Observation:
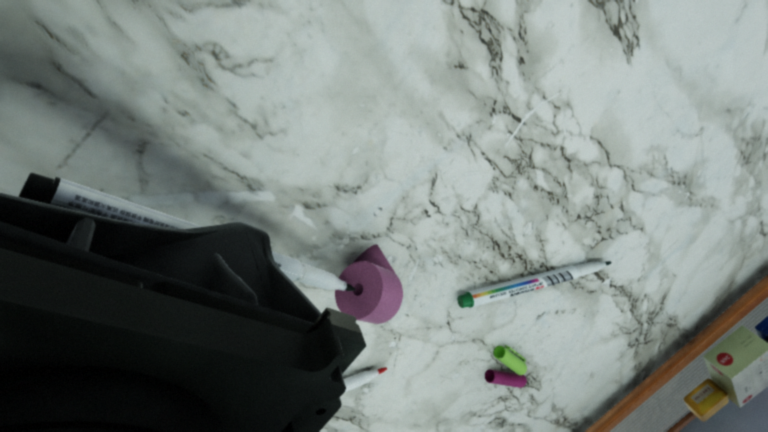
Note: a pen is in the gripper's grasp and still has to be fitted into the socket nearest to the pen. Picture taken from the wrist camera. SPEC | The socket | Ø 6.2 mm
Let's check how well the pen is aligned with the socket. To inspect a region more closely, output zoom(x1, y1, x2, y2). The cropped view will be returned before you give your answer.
zoom(300, 240, 400, 340)
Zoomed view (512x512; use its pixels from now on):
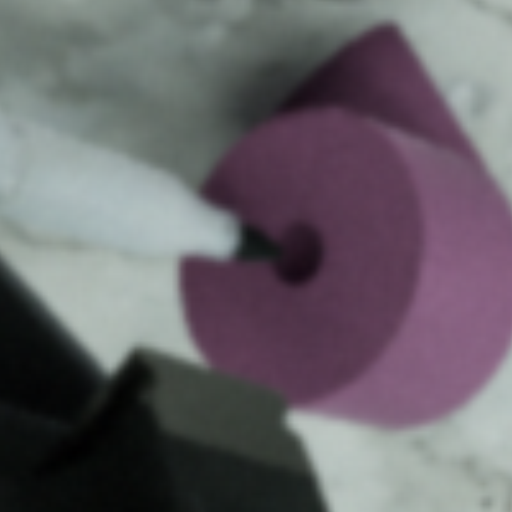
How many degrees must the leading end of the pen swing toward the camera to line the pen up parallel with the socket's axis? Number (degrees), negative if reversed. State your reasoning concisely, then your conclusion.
Leading end at [279, 254]
20 mm back along its center line: [119, 203]
If it were straight, that would be at [153, 216]
The difference has a component of 41.4 px away from the camera
At about 8.36 px/mm, that's 41.4 / 8.36 = 5.0 mm
Its tail end leans asin(5.0 / 20) = 14° that way, so its leading end points toward the camera
=> -14
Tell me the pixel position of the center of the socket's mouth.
[297, 253]
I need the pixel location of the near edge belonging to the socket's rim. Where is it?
[322, 261]
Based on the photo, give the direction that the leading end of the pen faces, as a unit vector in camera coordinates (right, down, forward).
[0.70, 0.34, 0.63]
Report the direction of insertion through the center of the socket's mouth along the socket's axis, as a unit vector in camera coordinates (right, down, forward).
[0.52, 0.30, 0.80]
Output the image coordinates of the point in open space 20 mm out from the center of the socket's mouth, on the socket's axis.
[174, 217]
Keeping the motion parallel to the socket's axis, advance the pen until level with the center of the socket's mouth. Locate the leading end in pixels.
[295, 258]
